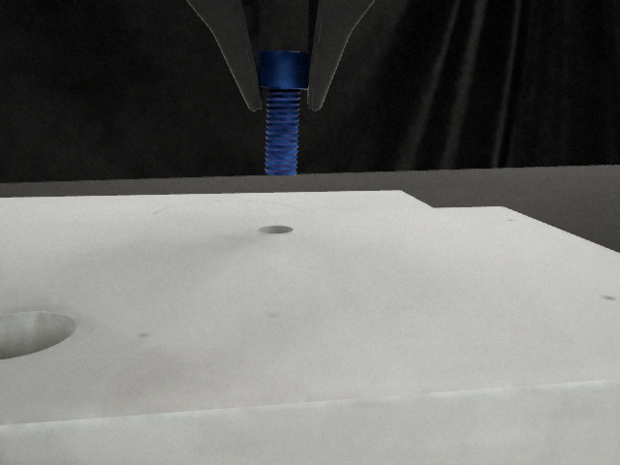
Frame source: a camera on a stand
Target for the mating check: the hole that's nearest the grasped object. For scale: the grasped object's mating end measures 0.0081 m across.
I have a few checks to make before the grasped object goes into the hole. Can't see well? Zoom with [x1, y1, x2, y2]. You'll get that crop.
[130, 40, 440, 350]
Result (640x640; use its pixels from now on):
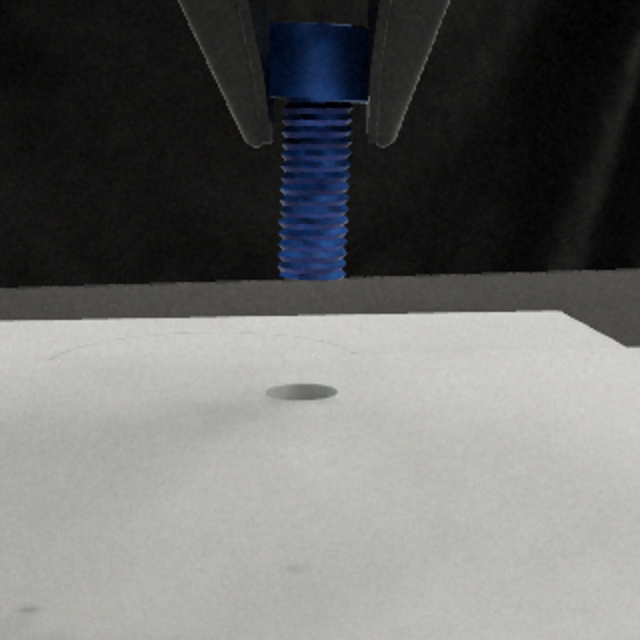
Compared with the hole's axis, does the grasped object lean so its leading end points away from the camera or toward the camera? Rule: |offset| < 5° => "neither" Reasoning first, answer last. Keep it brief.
If it were straight, the grasped object would be seen about 82° from end-on
It's seen about 82° from end-on
Its back end leans 82 - 82 = 0°
Answer: neither
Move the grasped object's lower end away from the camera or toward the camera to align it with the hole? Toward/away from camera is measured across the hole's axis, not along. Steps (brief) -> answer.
Leading end at (311, 275), hole at (301, 391)
Gap along the axis ≈ 15.2 mm
Pushed straight in, it lands at (312, 399)
Its miss has a component of 8.9 px toward the camera
Scale that way ≈ 1.93 px/mm
Offset = 8.9 / 1.93 = 4.6 mm
Answer: away
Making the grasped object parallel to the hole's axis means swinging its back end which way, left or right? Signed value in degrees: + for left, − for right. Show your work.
Leading end at (311, 275)
20 mm back along its center line: (318, 101)
If it were straight, that would be at (310, 101)
The difference has a component of 7.9 px right
At about 8.76 px/mm, that's 7.9 / 8.76 = 0.9 mm
Its back end leans asin(0.9 / 20) = 3° that way, so its leading end points left
Answer: 3
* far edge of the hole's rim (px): (301, 382)
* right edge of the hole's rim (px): (337, 390)
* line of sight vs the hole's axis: 76°
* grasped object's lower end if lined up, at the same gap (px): (300, 270)
